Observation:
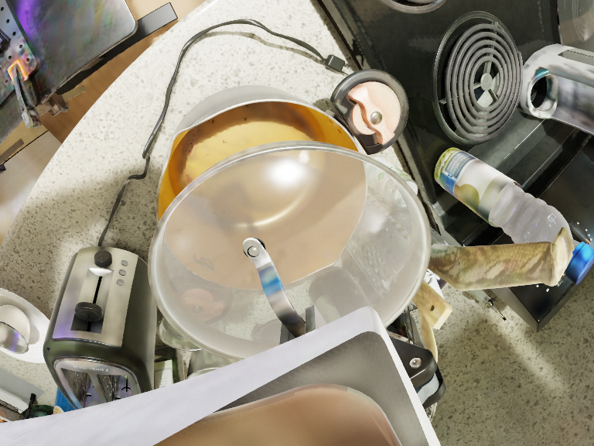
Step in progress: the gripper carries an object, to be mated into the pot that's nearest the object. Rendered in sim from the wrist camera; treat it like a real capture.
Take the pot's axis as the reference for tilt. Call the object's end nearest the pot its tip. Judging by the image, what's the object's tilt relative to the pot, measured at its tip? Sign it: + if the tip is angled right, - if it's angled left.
7.8°
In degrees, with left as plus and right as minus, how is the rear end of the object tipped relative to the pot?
+7.8°
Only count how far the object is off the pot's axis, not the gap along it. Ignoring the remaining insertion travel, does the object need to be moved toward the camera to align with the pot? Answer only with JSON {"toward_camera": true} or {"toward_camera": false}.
{"toward_camera": true}
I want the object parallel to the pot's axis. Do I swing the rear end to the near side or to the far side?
Far side
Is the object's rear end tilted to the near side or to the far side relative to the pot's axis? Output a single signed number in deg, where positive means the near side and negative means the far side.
3.0
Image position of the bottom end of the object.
(292, 266)
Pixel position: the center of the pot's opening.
(269, 210)
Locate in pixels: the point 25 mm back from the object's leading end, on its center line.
(296, 287)
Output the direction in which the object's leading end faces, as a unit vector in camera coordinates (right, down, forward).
[-0.15, -0.54, 0.83]
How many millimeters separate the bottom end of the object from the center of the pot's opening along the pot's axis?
75 mm
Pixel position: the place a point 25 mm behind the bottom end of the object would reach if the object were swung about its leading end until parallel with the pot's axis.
(301, 287)
